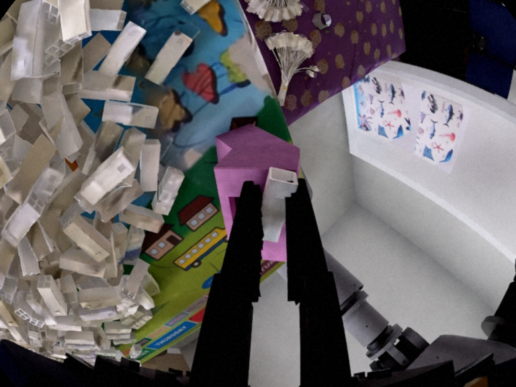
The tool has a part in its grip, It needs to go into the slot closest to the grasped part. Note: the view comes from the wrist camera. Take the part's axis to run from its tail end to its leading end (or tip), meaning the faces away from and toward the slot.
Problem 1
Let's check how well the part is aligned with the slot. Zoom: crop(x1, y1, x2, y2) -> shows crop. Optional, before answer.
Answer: crop(180, 50, 420, 290)
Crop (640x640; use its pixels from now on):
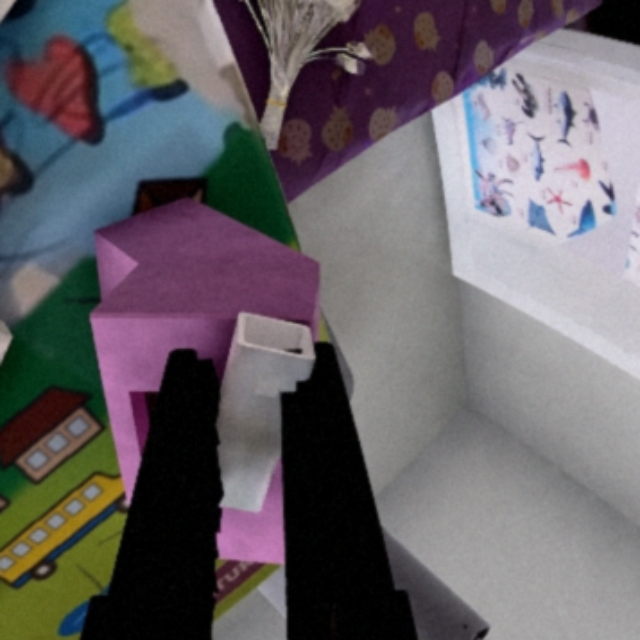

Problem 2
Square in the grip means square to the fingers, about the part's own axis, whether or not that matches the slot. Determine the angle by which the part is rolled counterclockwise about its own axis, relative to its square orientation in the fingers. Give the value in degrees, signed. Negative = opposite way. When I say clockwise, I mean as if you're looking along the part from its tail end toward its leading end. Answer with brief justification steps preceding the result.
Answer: Across its leading end, its midline runs from (219, 392) to (284, 405)
Square in the fingers, that would run from (218, 400) to (285, 397)
So it's rolled about 16° clockwise
=> -16

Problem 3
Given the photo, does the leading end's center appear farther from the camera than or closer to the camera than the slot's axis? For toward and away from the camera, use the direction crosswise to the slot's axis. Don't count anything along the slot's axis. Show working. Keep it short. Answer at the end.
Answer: Leading end at (252, 399), slot at (179, 467)
Gap along the axis ≈ 4.0 mm
Pushed straight in, it lands at (256, 385)
Its miss has a component of 103.2 px closer to the camera
Scale that way ≈ 5.01 px/mm
Offset = 103.2 / 5.01 = 20.6 mm
=> Closer

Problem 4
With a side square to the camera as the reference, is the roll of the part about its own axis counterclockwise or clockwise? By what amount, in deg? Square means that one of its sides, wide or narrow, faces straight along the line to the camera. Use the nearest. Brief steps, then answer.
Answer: Across its leading end, its midline runs from (219, 392) to (284, 405)
Square to the camera, that would run from (218, 398) to (285, 399)
So it's rolled about 13° clockwise
=> 13° clockwise

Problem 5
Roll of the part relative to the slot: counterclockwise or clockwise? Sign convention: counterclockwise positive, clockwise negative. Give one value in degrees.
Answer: -16

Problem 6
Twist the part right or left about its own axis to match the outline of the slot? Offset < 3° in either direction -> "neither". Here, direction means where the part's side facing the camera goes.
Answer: Left

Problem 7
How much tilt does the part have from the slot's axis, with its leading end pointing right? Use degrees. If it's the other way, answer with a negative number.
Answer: -8
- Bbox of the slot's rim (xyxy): [128, 390, 224, 533]
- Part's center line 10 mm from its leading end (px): (251, 440)
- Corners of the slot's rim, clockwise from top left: (128, 390), (211, 394), (224, 533), (153, 526)
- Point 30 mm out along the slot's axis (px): (123, 604)
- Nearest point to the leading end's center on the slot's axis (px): (173, 482)
